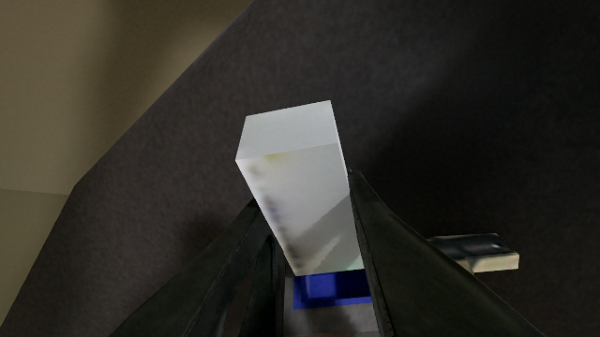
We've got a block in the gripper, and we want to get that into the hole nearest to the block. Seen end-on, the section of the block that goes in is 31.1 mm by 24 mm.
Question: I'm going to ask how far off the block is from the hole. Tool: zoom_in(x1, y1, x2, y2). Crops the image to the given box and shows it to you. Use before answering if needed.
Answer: zoom_in(210, 67, 480, 337)
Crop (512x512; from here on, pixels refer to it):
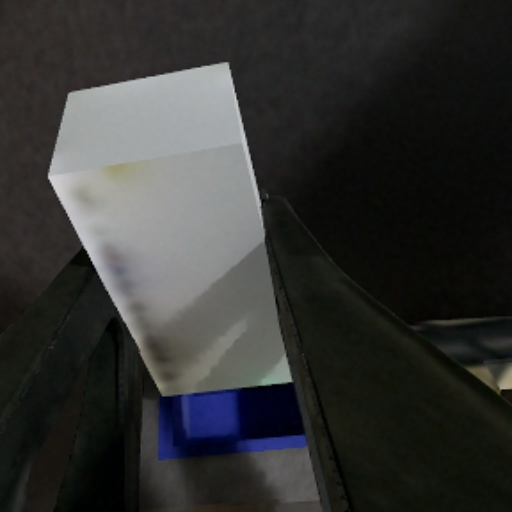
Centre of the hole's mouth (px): (235, 391)
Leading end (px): (225, 341)
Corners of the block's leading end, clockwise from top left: (162, 307), (281, 292), (299, 381), (162, 396)
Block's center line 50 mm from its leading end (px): (185, 185)
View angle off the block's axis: 33°
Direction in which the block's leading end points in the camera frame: [0.21, 0.73, 0.65]
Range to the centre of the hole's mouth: 14.5 cm
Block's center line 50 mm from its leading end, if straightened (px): (183, 180)
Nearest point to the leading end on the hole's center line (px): (226, 356)
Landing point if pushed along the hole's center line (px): (234, 376)

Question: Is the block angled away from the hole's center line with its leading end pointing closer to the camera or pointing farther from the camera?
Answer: Farther

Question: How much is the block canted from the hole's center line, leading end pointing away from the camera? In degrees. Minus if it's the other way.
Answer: 2

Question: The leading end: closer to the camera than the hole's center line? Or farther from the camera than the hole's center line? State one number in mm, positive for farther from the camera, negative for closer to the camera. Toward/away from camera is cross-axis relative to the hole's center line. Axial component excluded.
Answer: 4.0

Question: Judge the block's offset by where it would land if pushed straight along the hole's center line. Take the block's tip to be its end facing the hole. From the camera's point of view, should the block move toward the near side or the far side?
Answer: Toward the near side.

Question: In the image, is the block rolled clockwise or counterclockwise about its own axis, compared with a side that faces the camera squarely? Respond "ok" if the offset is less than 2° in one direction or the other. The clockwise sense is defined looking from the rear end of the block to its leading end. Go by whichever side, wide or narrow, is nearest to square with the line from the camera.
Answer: Clockwise
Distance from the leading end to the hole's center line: 4.0 mm
